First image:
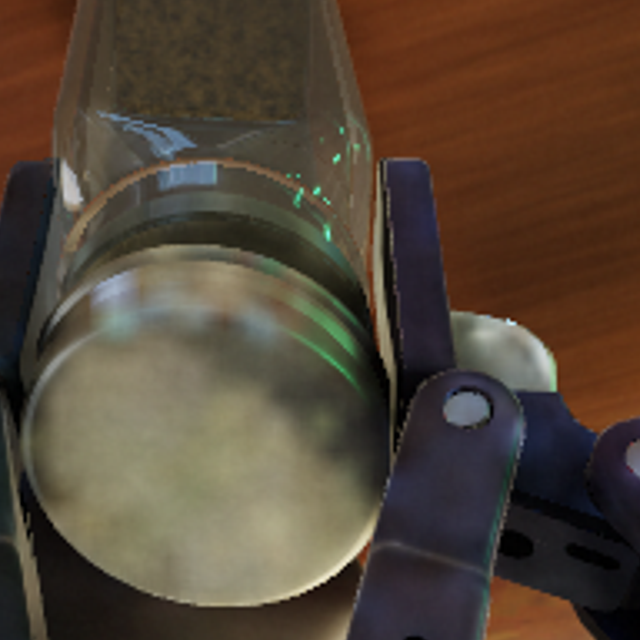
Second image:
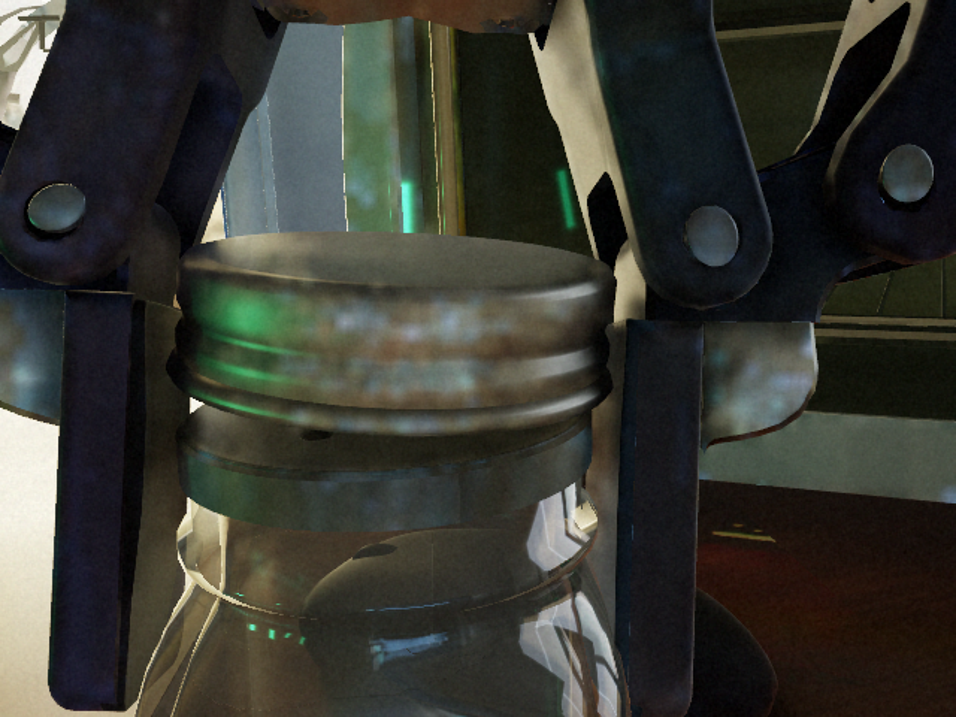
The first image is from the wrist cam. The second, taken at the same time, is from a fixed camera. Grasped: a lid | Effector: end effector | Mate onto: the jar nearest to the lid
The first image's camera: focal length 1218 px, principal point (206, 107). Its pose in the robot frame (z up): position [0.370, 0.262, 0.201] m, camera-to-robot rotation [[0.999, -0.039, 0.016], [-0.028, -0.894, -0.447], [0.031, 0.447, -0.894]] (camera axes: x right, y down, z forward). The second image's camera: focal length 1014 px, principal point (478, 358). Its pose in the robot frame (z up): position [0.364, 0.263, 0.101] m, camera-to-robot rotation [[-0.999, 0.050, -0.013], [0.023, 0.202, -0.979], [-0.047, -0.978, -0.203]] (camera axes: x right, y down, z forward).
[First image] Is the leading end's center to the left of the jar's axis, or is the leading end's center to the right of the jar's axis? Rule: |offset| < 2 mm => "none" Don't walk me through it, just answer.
none
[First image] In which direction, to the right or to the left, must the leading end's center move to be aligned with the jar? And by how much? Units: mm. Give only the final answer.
0.5 mm right
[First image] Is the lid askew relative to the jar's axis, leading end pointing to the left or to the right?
Right
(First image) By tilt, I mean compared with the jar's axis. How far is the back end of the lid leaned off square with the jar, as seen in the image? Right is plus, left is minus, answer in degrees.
-5°
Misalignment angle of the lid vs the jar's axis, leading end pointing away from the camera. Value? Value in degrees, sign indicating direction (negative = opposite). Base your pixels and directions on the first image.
1
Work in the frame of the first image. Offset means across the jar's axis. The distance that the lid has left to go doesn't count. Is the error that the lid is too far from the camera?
Yes
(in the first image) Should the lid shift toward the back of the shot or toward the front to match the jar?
Toward the front
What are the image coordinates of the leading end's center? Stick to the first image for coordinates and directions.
(213, 401)
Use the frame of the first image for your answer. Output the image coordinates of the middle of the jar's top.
(214, 359)
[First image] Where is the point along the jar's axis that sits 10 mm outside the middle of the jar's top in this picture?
(217, 412)
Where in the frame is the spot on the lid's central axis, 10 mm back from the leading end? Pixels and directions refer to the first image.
(209, 456)
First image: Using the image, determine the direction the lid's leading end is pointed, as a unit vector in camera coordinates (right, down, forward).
[0.05, -0.43, 0.90]
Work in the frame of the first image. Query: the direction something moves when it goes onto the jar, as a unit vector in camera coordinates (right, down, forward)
[-0.03, -0.45, 0.89]
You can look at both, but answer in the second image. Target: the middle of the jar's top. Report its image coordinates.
(385, 405)
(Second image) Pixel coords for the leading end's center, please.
(390, 370)
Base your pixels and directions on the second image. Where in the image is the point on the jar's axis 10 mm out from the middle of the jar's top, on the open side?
(379, 306)
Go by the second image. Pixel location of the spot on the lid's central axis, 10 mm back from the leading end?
(392, 274)
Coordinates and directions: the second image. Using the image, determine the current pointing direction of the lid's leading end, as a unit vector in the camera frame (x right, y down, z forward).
[-0.04, 0.97, 0.22]
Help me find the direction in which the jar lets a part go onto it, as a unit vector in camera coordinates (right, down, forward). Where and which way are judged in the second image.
[0.05, 0.98, 0.20]
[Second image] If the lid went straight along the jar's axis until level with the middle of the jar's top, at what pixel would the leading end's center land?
(392, 394)
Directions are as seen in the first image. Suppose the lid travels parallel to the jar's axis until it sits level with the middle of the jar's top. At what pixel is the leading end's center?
(212, 388)
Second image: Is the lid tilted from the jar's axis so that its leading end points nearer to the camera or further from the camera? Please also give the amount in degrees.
1 degree further
